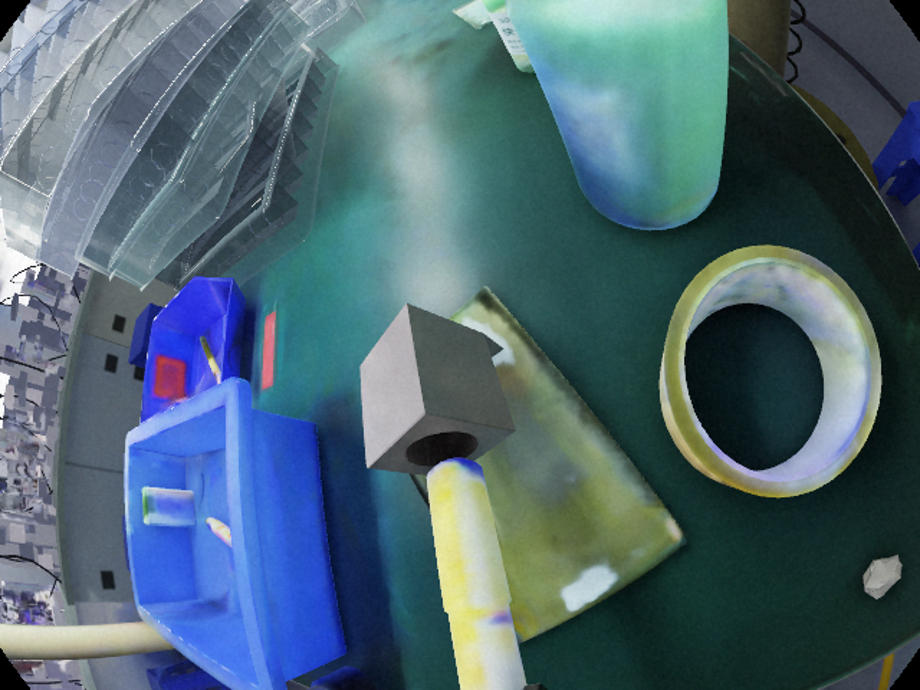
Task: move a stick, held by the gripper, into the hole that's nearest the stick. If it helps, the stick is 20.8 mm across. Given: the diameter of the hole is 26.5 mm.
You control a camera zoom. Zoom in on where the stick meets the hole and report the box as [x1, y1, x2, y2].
[290, 340, 640, 690]
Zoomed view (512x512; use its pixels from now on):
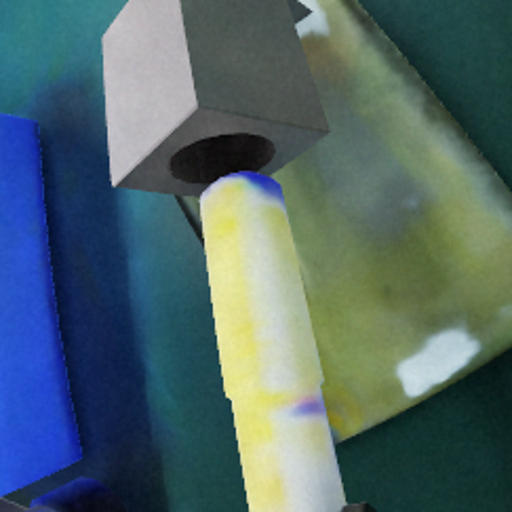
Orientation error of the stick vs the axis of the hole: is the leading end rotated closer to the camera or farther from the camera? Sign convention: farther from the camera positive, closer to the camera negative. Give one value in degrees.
8
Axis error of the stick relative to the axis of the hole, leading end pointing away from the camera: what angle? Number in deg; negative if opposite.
8
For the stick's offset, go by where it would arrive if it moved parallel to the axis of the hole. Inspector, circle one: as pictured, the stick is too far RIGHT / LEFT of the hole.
Right
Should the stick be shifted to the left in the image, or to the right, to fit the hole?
It should be shifted to the left.
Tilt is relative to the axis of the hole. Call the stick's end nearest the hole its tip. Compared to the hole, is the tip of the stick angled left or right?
Right.
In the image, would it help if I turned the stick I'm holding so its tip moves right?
No
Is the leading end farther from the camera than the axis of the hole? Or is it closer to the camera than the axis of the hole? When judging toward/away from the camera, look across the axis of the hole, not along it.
Farther
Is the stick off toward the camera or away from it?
away
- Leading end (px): [239, 187]
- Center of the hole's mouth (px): [222, 160]
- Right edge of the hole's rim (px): [276, 149]
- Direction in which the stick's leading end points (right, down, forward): [-0.15, -0.65, 0.75]
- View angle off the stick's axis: 60 degrees
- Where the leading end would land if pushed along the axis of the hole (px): [237, 175]
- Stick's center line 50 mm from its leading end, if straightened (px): [283, 377]
